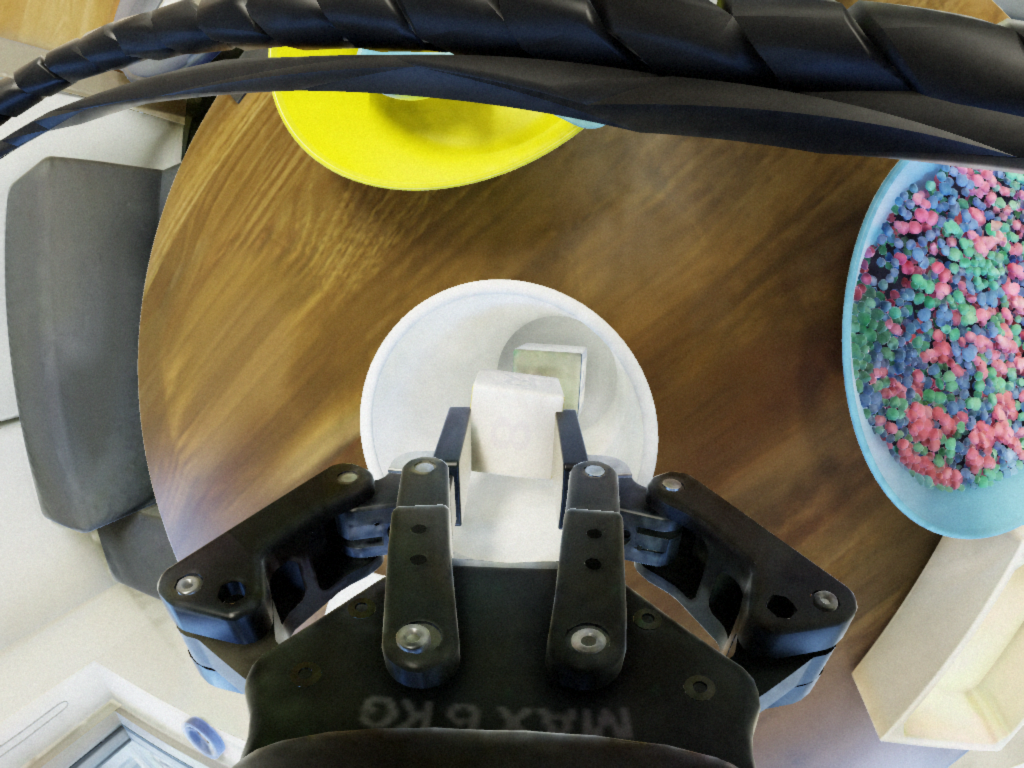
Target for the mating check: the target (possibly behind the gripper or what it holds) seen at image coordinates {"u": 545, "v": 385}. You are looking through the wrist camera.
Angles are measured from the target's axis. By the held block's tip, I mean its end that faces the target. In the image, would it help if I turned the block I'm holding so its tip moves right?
Yes
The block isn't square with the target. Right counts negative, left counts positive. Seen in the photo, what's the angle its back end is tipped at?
-12.2°
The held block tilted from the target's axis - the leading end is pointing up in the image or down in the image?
Up
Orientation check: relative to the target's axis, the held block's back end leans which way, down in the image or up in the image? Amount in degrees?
1.9° down
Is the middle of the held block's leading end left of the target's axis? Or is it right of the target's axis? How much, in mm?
6 mm left
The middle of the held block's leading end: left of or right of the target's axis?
Left
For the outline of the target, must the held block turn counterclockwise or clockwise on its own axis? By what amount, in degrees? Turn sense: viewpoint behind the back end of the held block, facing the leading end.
5.4° counterclockwise
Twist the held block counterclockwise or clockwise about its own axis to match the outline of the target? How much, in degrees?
5.4° counterclockwise
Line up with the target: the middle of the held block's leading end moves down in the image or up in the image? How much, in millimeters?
4 mm up
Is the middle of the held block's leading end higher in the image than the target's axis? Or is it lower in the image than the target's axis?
Lower
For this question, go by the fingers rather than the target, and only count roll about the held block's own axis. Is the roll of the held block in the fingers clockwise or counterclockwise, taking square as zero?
Clockwise
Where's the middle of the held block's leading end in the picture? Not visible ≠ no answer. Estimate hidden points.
(514,410)
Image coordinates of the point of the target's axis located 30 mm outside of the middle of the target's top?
(531,400)
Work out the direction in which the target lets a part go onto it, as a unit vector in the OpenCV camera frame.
[0.23, -0.18, 0.96]
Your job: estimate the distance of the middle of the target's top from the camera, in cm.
22.0 cm
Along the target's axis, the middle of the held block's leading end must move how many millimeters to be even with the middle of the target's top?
Hard to tell from nearly end-on: roughly 18 to 41 mm. A side view would help.
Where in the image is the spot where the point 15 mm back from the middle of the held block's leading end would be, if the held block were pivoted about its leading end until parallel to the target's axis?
(504,420)
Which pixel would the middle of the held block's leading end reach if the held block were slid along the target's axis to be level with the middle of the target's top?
(531,393)
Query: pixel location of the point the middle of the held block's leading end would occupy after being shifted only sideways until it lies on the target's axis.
(530,401)
